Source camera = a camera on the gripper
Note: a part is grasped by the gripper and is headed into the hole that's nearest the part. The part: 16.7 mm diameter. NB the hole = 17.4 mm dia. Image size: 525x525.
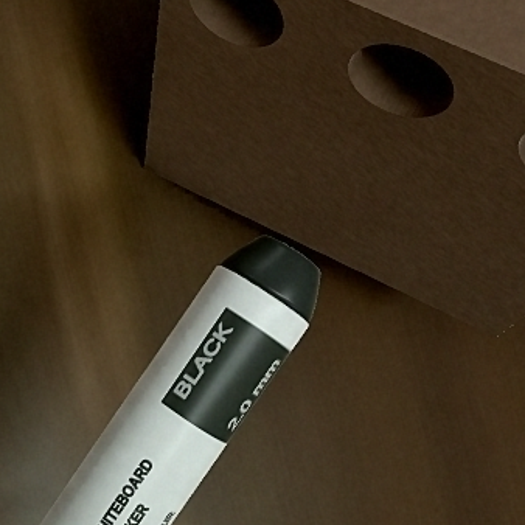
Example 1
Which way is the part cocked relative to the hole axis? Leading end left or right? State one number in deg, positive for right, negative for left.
7

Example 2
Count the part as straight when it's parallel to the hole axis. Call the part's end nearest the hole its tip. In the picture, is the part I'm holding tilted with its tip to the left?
No

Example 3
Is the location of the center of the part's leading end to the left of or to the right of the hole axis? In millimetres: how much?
Left, 2 mm

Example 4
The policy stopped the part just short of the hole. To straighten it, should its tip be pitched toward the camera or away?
Its tip should be pitched away from the camera.

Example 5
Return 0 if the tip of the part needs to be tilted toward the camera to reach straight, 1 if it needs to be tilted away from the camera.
1

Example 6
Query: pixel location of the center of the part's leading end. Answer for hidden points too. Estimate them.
(292, 252)

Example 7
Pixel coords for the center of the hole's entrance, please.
(399, 82)

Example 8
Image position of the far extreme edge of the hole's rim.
(384, 110)

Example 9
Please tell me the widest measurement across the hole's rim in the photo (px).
110 px

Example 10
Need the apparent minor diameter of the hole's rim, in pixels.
66 px

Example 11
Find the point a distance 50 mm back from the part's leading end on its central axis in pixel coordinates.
(109, 517)

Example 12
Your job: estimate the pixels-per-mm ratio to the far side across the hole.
3.9

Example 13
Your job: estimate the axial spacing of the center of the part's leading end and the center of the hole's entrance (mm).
35 mm

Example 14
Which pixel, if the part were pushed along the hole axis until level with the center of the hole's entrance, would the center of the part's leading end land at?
(386, 74)
